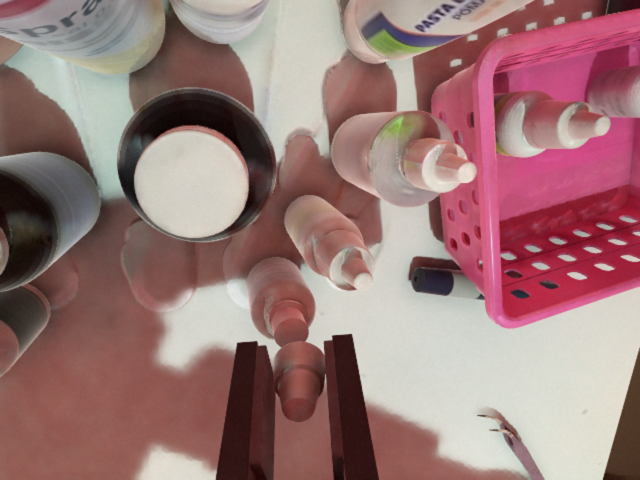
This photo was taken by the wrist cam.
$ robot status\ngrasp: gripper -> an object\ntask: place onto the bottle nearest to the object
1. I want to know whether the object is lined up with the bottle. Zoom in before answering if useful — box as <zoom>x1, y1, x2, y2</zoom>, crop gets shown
<zoom>220, 300, 370, 450</zoom>
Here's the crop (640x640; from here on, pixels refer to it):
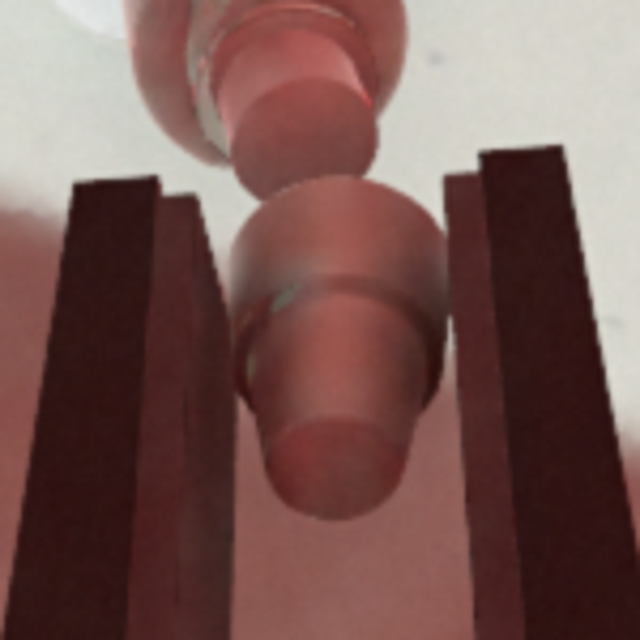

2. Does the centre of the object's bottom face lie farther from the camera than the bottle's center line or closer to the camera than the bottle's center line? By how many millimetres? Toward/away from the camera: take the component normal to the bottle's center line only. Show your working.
Leading end at (340, 271), bottle at (305, 145)
Gap along the axis ≈ 16.3 mm
Pushed straight on, it lands at (309, 172)
Its miss has a component of 26.0 px farther from the camera
Scale that way ≈ 9.01 px/mm
Offset = 26.0 / 9.01 = 2.9 mm
Answer: farther, 2.9 mm

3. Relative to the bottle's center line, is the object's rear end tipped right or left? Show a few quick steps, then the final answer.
Leading end at (340, 271)
20 mm back along its center line: (335, 432)
If it were straight, that would be at (390, 423)
The difference has a component of 54.5 px left
At about 13.36 px/mm, that's 54.5 / 13.36 = 4.1 mm
Its rear end leans asin(4.1 / 20) = 12° that way, so its leading end points right
Answer: left
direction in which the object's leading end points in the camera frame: [-0.03, -0.31, 0.95]
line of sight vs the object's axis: 36 degrees
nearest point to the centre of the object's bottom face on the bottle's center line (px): (337, 242)
